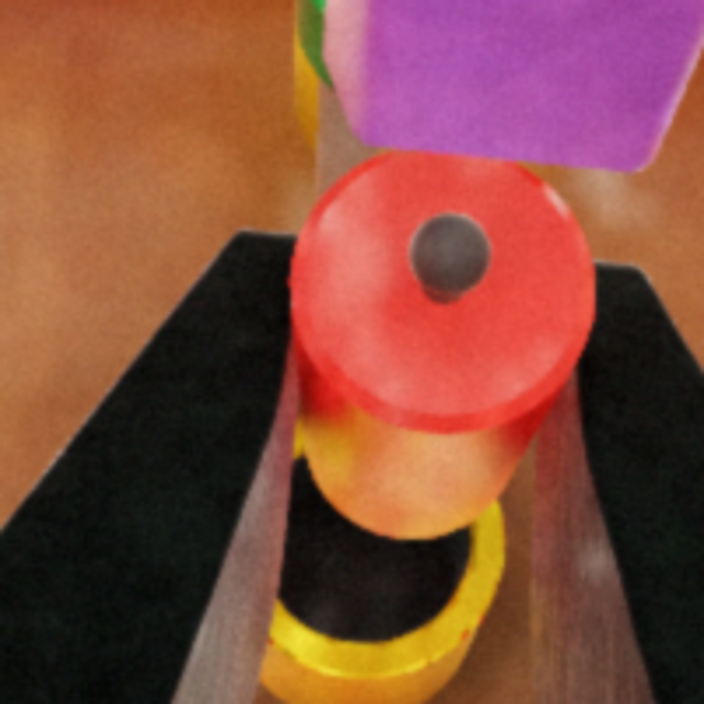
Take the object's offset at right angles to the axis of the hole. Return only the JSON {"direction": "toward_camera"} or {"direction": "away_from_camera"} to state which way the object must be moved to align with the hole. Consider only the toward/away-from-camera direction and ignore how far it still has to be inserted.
{"direction": "toward_camera"}
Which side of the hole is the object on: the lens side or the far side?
the far side
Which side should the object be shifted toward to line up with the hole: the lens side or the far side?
the lens side
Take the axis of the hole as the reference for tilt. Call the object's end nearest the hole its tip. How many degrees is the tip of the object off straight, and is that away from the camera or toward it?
8°, away from the camera
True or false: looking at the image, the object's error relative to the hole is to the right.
True
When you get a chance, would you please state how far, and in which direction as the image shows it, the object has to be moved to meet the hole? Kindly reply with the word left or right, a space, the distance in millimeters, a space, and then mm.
left 1.9 mm
